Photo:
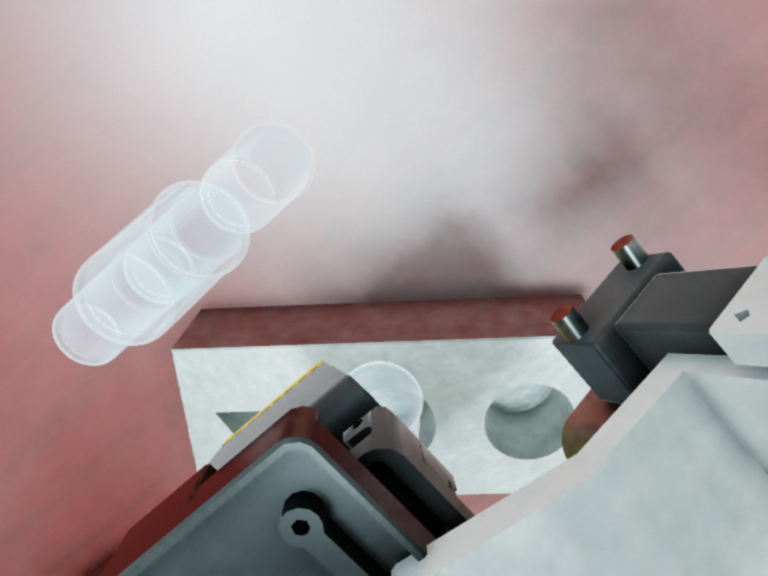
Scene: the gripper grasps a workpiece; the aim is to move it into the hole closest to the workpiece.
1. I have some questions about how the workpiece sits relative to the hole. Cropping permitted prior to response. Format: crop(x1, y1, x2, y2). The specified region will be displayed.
crop(270, 300, 520, 550)
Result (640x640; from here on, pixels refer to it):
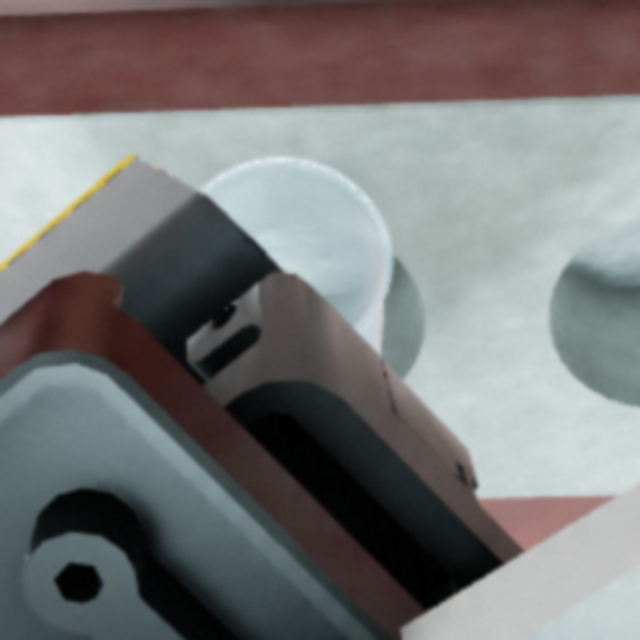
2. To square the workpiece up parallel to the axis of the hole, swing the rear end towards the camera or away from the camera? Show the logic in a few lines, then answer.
If it were straight, the workpiece would be seen about 33° from end-on
It's seen about 25° from end-on
Its rear end leans 33 - 25 = 8° towards the camera, so its leading end points away from the camera
Answer: away
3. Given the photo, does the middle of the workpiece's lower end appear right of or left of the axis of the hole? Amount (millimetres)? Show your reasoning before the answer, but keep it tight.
Leading end at (281, 259), hole at (310, 323)
Gap along the axis ≈ 5.1 mm
Pushed straight in, it lands at (283, 240)
Its miss has a component of 32.0 px left
Scale that way ≈ 6.73 px/mm
Offset = 32.0 / 6.73 = 4.8 mm
Answer: left, 4.8 mm
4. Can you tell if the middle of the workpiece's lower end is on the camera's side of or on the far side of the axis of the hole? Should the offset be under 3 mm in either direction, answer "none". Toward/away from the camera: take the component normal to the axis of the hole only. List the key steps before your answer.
Leading end at (281, 259), hole at (310, 323)
Gap along the axis ≈ 5.1 mm
Pushed straight in, it lands at (283, 240)
Its miss has a component of 81.5 px towards the camera
Scale that way ≈ 5.71 px/mm
Offset = 81.5 / 5.71 = 14.3 mm
Answer: camera's side
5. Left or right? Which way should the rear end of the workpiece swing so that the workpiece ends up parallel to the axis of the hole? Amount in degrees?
0°
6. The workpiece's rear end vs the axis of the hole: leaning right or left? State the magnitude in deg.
0°
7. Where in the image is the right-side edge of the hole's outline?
(425, 330)
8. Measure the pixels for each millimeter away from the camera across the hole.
5.6
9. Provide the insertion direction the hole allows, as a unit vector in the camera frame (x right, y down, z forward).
[0.03, -0.38, 0.92]
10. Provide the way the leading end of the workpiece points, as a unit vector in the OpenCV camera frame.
[0.03, -0.24, 0.97]
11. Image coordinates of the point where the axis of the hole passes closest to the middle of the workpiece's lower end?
(309, 344)
